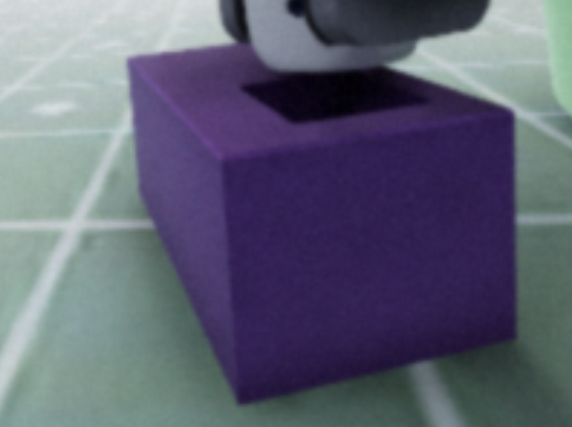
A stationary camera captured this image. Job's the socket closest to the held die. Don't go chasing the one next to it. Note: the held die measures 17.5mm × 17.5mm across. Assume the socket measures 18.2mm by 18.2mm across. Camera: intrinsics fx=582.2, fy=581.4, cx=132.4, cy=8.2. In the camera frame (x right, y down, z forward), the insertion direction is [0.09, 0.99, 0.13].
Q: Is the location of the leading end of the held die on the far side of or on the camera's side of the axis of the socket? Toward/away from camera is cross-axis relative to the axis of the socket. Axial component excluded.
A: far side
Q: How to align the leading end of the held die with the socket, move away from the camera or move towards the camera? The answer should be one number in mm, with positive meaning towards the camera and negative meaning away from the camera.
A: +6.3
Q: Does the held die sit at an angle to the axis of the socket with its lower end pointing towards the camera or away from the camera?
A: towards
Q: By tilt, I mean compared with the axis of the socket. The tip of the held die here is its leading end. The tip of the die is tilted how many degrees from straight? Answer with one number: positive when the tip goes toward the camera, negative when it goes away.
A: +7°
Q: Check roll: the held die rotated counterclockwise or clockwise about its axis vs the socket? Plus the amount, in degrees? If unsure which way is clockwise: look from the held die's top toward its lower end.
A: 31° counterclockwise
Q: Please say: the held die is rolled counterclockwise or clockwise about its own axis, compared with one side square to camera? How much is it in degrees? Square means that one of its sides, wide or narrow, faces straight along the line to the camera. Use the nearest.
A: 30° clockwise
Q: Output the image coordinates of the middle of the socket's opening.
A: [327, 93]
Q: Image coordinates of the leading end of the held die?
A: [339, 64]
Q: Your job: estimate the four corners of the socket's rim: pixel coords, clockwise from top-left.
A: [236, 86], [352, 69], [437, 102], [294, 124]
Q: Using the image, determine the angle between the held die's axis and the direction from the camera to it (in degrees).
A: 83
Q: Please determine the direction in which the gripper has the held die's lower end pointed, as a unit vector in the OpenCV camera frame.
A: [0.12, 0.99, -0.01]
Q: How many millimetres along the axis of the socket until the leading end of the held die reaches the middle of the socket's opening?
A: 2.4 mm
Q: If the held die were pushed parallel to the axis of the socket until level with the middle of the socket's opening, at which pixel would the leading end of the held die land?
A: [340, 80]
